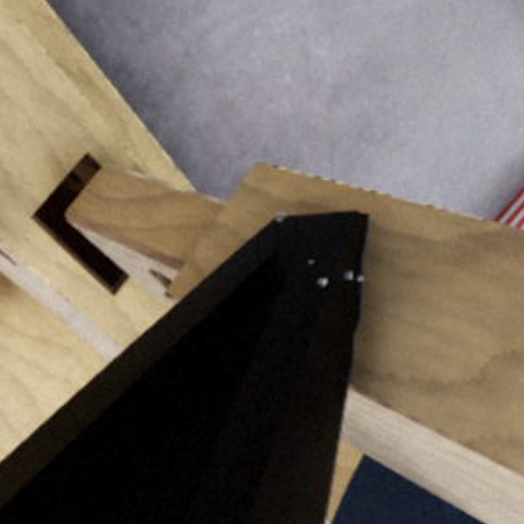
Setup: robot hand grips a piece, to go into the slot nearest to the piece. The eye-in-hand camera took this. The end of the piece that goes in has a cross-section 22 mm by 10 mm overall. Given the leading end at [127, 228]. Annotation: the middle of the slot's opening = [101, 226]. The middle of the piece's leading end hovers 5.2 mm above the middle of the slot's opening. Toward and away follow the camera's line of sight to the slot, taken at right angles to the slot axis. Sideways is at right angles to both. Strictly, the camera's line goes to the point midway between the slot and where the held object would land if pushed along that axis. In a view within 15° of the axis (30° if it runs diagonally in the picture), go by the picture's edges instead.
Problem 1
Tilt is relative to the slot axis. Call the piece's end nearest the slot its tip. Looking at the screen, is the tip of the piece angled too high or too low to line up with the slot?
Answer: Too low
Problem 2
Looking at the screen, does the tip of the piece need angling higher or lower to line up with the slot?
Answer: Higher
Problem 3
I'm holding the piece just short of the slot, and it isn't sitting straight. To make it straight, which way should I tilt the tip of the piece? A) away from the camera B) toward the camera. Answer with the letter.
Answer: B
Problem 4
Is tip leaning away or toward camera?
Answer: away
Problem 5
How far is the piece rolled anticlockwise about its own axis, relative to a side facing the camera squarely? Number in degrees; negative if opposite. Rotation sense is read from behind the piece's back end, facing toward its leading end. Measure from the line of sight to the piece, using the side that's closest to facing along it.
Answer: -15
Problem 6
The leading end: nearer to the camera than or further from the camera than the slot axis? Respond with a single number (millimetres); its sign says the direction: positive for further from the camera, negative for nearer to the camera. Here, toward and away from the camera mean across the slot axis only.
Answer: 0.0
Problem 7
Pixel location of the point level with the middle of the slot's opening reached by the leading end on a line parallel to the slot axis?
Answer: [107, 217]
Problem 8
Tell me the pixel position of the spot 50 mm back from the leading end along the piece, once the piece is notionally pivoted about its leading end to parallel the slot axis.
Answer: [391, 375]
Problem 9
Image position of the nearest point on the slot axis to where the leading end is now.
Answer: [121, 238]
